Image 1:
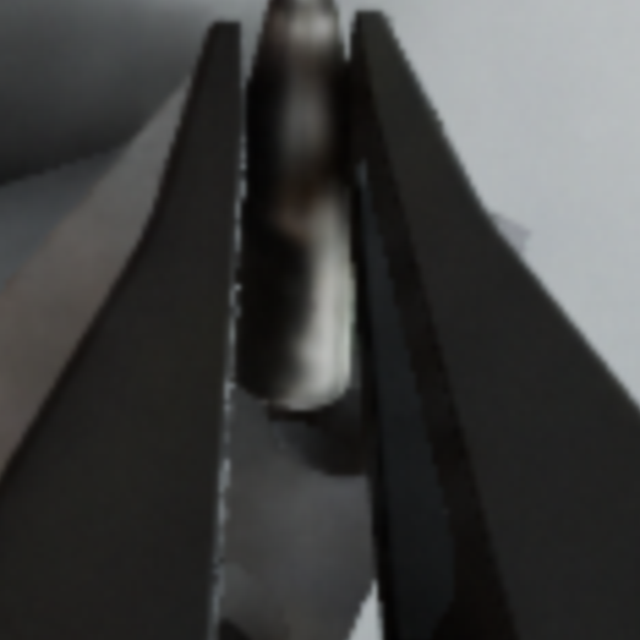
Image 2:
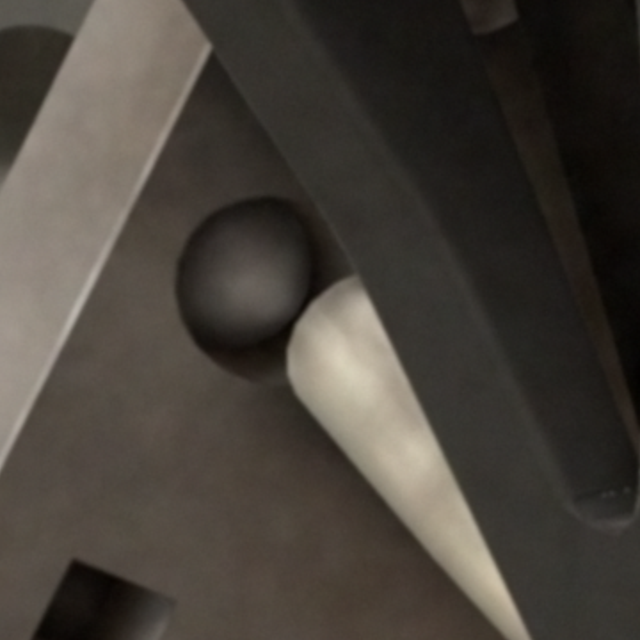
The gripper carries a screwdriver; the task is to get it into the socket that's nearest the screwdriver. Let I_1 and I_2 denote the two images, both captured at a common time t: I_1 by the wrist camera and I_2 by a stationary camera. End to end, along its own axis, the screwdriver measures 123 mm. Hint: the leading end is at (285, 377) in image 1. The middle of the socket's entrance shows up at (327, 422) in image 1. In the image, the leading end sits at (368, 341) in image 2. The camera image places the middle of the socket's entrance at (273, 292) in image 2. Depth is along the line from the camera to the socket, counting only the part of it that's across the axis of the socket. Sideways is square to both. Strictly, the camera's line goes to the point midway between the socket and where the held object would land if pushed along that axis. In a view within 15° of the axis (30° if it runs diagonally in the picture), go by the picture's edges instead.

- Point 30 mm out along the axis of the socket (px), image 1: (397, 266)
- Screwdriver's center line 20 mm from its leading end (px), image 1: (293, 226)
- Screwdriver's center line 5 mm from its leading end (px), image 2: (405, 382)
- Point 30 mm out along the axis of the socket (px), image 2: (468, 407)
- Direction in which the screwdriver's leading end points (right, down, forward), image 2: [-0.45, -0.60, 0.66]
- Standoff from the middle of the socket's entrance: 4 mm
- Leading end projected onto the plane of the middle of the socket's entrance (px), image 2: (347, 328)
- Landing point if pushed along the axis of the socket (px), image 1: (279, 394)
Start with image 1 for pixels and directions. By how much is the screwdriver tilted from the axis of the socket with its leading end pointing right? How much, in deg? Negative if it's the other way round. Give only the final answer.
+17
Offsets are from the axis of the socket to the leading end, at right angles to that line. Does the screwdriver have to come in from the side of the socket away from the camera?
Yes
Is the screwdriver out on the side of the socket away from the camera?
Yes
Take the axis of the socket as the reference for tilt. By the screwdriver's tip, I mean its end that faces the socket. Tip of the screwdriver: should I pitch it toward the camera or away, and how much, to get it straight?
Away, 17°
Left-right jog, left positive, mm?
-7 mm
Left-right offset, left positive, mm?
7 mm
